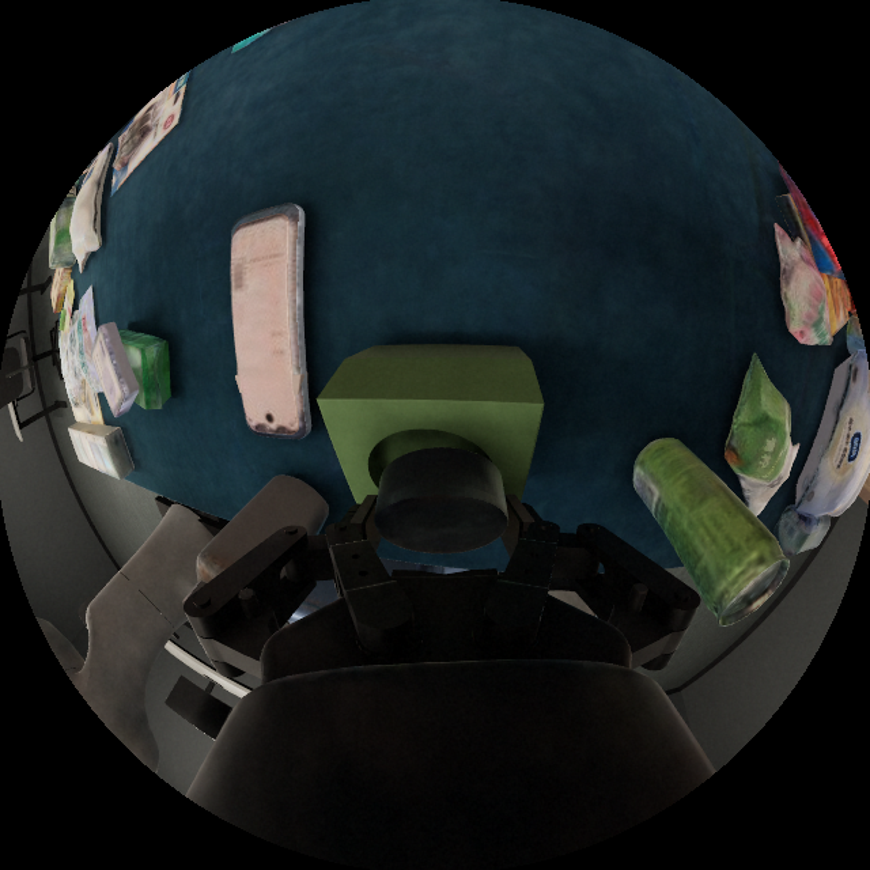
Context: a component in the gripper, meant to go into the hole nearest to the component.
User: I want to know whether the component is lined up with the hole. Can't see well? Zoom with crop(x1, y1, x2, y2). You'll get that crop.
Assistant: crop(270, 330, 570, 630)
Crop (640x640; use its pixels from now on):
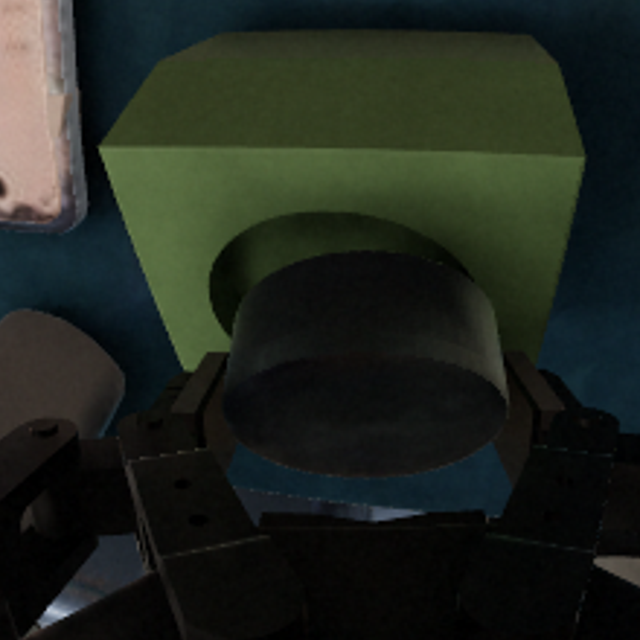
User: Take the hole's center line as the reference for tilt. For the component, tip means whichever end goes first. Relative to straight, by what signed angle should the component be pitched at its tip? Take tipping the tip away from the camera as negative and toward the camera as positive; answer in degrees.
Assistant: -4°
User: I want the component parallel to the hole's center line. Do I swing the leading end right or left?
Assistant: right
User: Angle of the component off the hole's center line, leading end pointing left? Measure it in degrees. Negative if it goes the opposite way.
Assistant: 7
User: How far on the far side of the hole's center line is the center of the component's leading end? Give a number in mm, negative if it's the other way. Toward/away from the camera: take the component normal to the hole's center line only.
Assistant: -1.3
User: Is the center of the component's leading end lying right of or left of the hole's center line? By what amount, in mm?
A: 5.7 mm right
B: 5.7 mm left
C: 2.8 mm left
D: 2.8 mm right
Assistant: A
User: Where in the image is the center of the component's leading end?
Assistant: (365, 335)
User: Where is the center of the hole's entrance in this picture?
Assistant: (343, 315)
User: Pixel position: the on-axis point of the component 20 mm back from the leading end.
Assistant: (366, 411)
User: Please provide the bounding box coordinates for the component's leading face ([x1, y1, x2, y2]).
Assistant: [234, 249, 495, 396]
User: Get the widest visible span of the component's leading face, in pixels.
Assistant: 260 px
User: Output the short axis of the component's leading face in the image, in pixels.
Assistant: 146 px
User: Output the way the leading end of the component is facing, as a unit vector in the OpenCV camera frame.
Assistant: [0.00, -0.72, 0.69]
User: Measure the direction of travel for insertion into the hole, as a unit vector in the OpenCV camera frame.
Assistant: [0.11, -0.67, 0.73]
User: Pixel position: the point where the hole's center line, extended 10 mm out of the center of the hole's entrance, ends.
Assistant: (338, 348)
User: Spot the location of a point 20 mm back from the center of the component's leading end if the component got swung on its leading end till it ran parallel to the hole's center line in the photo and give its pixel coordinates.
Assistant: (356, 407)
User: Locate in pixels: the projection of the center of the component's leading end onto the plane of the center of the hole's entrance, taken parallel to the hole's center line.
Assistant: (367, 315)
